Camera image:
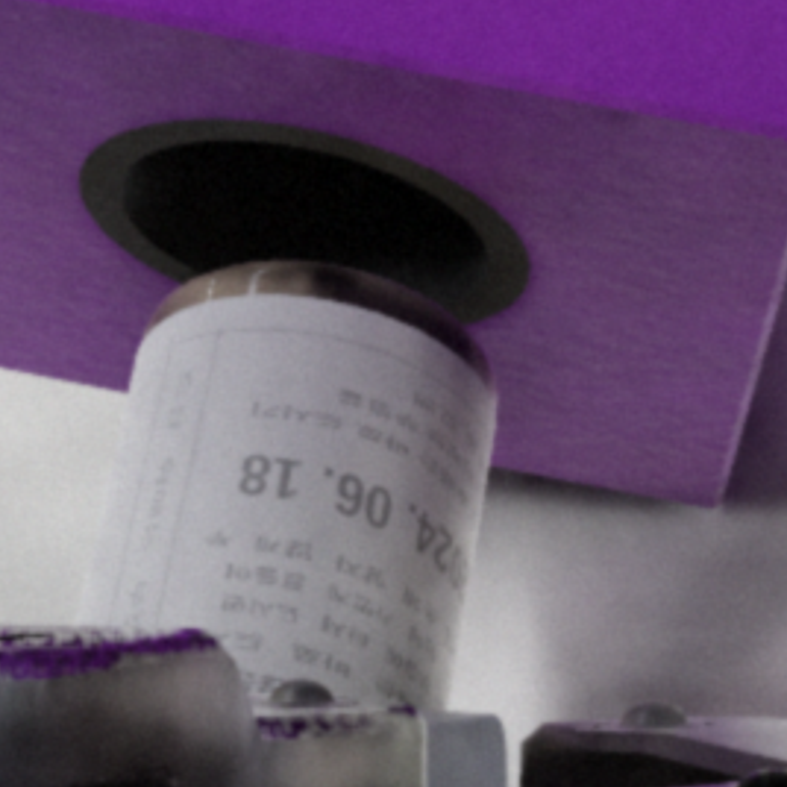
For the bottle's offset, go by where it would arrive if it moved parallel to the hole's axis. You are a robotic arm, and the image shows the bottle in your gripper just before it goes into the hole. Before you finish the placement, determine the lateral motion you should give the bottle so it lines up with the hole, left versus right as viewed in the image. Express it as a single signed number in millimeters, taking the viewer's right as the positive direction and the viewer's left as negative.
-3.2 mm
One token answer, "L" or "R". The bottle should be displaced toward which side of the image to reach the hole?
L
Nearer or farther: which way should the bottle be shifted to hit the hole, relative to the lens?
Nearer
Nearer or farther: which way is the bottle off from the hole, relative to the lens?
Farther
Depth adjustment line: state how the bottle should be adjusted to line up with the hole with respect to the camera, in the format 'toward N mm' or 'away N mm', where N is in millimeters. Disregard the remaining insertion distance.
toward 1.2 mm
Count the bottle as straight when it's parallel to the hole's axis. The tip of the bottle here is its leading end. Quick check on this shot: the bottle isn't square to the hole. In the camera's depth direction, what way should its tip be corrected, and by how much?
Toward the camera, 10°
